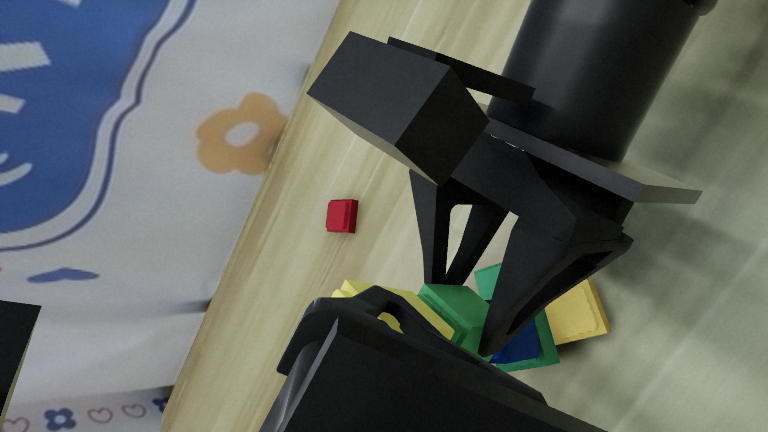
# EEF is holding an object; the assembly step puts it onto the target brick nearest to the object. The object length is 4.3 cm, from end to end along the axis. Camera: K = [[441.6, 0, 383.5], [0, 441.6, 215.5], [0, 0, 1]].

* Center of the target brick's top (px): (423, 332)
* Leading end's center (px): (417, 341)
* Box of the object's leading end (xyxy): [384, 291, 456, 396]
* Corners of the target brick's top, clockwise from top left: (418, 290), (458, 328), (428, 377), (391, 336)
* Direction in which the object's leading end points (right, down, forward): [0.76, 0.24, 0.60]
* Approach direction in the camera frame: [0.68, 0.15, 0.72]
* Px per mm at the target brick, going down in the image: 2.3
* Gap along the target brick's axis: 0.35 cm
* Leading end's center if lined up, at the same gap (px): (418, 333)
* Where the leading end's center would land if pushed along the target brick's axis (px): (422, 340)
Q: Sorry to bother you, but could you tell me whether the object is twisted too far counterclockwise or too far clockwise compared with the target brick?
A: Counterclockwise
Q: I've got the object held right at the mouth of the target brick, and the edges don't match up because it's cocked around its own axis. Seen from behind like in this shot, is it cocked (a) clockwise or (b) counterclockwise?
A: b
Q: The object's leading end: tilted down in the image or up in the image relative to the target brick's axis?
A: Down
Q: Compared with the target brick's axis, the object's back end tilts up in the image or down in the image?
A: Up
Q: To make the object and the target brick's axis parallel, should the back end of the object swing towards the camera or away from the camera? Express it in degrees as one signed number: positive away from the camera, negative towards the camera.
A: -7
